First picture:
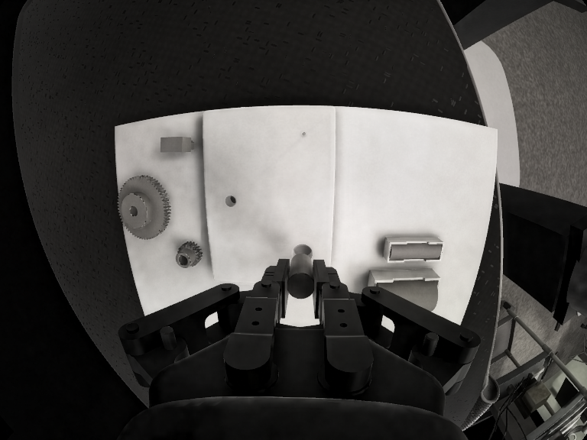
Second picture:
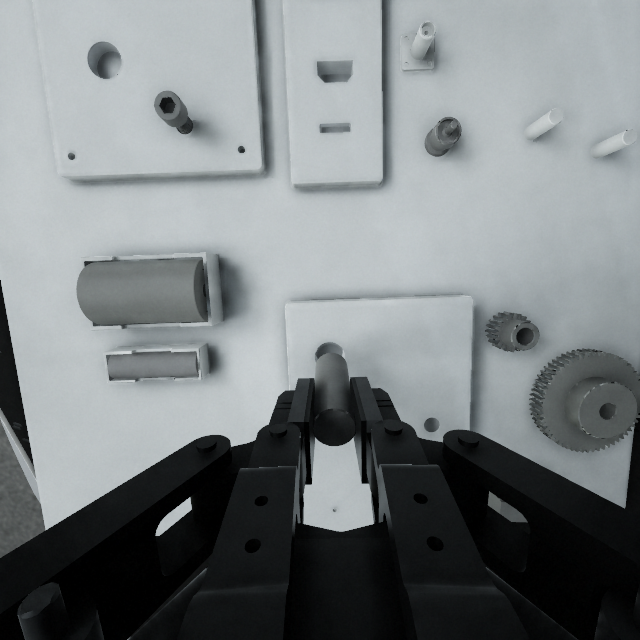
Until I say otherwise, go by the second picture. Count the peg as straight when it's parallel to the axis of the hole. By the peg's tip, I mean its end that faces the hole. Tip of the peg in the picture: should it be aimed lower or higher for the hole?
lower
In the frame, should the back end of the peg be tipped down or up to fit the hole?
up
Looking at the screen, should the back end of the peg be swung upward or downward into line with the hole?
upward
